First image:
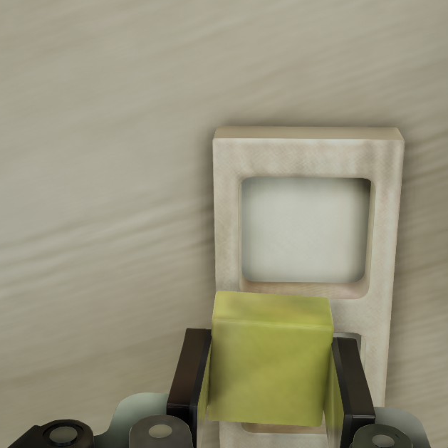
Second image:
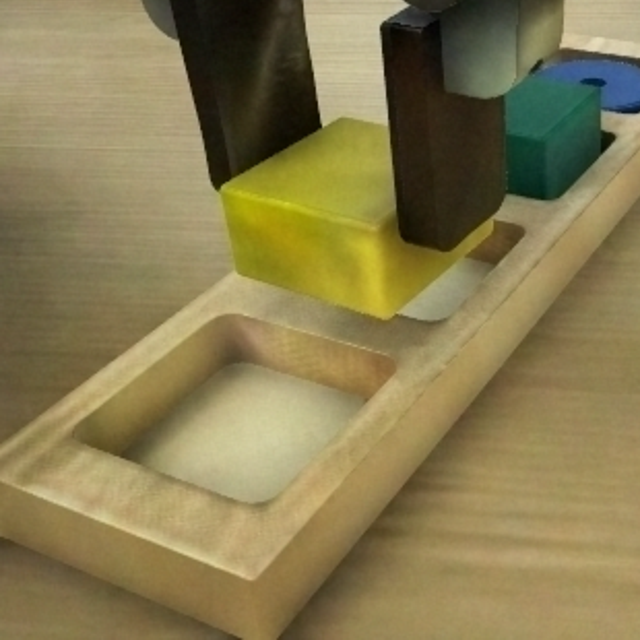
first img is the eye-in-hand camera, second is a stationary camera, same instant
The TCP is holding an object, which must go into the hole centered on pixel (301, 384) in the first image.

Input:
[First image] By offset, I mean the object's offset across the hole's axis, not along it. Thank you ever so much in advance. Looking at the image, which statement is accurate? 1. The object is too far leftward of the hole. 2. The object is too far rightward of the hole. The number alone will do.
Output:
1
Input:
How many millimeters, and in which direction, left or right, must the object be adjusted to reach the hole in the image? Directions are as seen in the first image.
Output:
10 mm, right
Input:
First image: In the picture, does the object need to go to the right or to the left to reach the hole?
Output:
It needs to go to the right.
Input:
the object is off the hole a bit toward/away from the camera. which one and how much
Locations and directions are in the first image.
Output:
toward, 26 mm
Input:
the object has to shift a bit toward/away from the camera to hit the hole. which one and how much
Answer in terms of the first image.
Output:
away, 26 mm
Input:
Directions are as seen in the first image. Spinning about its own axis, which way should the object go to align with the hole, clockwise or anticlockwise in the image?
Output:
It should go anticlockwise.
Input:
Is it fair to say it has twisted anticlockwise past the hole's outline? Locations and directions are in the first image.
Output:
No
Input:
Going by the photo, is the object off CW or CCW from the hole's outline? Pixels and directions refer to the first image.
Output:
It's off 4° CW.
